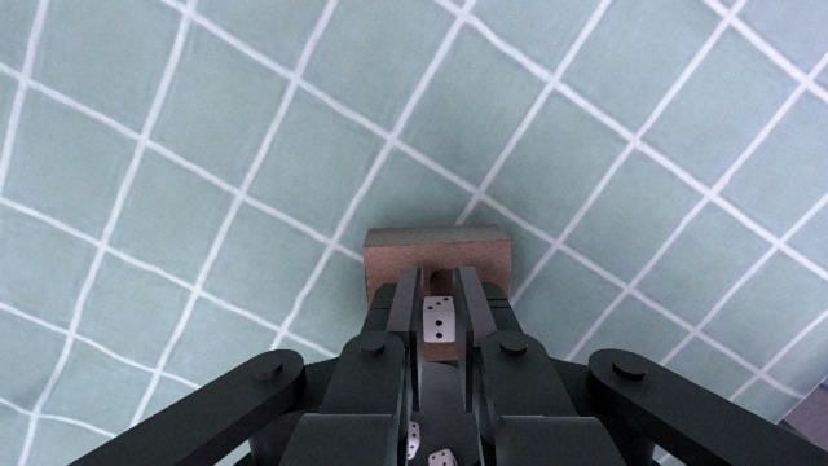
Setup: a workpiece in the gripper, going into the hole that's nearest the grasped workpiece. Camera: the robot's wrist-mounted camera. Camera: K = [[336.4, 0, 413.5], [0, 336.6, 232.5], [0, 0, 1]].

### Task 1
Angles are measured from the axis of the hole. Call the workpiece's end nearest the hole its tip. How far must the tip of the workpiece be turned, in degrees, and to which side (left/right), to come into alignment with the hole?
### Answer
5 degrees, left
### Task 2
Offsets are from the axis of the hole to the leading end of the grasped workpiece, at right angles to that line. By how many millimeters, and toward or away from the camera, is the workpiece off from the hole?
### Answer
2.2 mm away from the camera.
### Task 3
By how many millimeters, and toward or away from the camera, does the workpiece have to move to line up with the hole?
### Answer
2.2 mm toward the camera.
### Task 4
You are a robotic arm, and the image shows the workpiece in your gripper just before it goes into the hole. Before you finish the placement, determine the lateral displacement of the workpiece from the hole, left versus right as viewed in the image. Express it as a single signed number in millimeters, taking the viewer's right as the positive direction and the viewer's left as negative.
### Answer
-6.9 mm
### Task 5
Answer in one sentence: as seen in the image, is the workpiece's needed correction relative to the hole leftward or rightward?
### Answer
Its needed correction is rightward.
